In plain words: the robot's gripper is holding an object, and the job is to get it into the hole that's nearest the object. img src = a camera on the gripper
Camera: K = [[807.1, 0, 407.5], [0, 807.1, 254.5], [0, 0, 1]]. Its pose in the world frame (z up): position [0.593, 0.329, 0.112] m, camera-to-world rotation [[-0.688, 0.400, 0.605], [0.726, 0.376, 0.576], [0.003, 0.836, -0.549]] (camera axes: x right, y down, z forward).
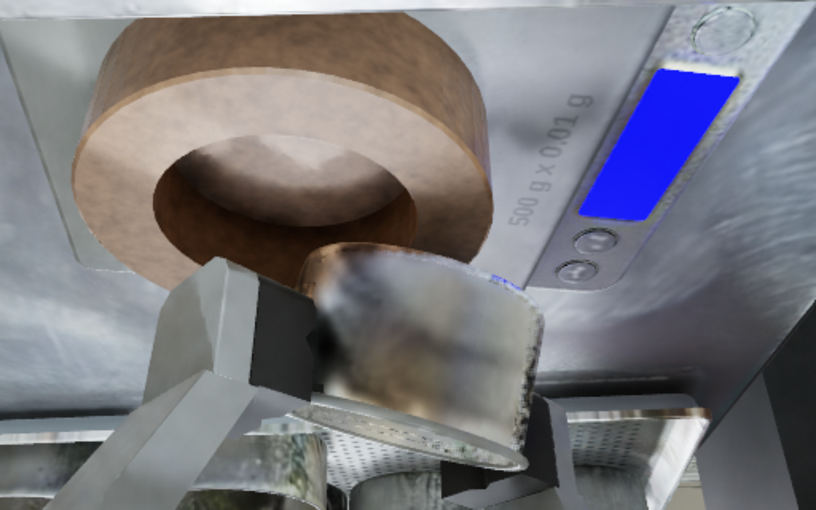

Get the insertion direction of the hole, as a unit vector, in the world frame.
[0.00, 0.00, -1.00]
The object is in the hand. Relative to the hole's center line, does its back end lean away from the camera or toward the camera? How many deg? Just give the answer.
away, 16°
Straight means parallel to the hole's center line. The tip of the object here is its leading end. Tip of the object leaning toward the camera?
Yes
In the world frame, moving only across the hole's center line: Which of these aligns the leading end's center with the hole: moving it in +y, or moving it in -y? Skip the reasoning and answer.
-y
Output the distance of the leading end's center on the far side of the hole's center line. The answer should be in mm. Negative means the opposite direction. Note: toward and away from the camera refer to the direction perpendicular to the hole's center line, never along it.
1.2
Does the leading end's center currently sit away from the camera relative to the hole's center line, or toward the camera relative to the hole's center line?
away
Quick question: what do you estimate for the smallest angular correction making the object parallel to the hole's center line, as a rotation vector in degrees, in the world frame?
[0, -21, 0]
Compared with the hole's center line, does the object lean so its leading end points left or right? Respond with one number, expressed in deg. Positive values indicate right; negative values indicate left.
13
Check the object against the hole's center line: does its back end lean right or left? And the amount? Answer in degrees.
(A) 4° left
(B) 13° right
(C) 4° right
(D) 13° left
D
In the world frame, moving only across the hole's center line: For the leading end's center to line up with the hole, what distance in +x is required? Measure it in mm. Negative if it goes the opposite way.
13.4
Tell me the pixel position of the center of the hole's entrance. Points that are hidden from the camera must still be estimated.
(287, 222)
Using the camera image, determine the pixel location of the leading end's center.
(425, 287)
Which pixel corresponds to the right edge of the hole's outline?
(418, 228)
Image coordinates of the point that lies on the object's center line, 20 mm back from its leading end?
(394, 409)
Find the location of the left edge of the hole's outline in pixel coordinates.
(154, 217)
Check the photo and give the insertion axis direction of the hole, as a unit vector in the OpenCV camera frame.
[0.00, -0.84, 0.55]
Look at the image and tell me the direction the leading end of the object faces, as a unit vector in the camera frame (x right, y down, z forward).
[0.25, -0.92, 0.30]
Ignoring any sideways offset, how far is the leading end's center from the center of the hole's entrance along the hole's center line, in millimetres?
10.6 mm
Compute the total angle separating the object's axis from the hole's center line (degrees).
21°
